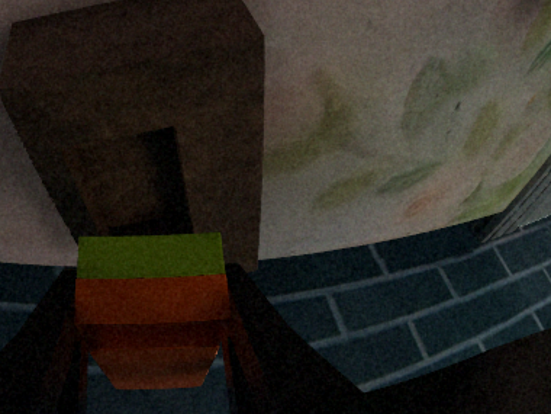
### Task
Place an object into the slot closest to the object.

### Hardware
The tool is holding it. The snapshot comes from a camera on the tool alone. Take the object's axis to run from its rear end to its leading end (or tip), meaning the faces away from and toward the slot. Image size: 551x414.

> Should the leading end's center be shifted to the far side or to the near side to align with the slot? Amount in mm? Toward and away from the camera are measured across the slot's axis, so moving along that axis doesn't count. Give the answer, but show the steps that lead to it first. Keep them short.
Leading end at (153, 286), slot at (138, 205)
Gap along the axis ≈ 29.7 mm
Pushed straight in, it lands at (139, 201)
Its miss has a component of 2.8 px to the near side
Scale that way ≈ 1.83 px/mm
Offset = 2.8 / 1.83 = 1.5 mm
Answer: 1.5 mm to the far side

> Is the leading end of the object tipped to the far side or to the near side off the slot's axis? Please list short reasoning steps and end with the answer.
Leading end at (153, 286)
20 mm back along its center line: (155, 356)
If it were straight, that would be at (164, 354)
The difference has a component of 1.3 px to the far side
At about 1.03 px/mm, that's 1.3 / 1.03 = 1.3 mm
Its rear end leans asin(1.3 / 20) = 4° that way, so its leading end points to the near side
Answer: near side

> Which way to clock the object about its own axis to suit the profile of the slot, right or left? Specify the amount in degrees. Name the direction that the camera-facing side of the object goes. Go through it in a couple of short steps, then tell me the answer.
Across its leading end, its midline runs from (96, 287) to (209, 283)
Matched to the slot, that would run from (98, 289) to (209, 281)
So it's rolled about 7° right
Answer: 7° left

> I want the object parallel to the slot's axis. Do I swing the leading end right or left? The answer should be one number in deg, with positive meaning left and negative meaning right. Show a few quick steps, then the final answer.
Leading end at (153, 286)
20 mm back along its center line: (155, 356)
If it were straight, that would be at (164, 354)
The difference has a component of 9.2 px left
At about 4.04 px/mm, that's 9.2 / 4.04 = 2.3 mm
Its rear end leans asin(2.3 / 20) = 7° that way, so its leading end points right
Answer: 7
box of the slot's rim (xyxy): [59, 125, 195, 259]
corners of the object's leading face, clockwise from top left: (78, 235), (220, 231), (202, 316), (109, 319)
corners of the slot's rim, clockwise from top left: (59, 148), (175, 125), (195, 243), (111, 259)
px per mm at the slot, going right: 3.2
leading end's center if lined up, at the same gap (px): (151, 289)
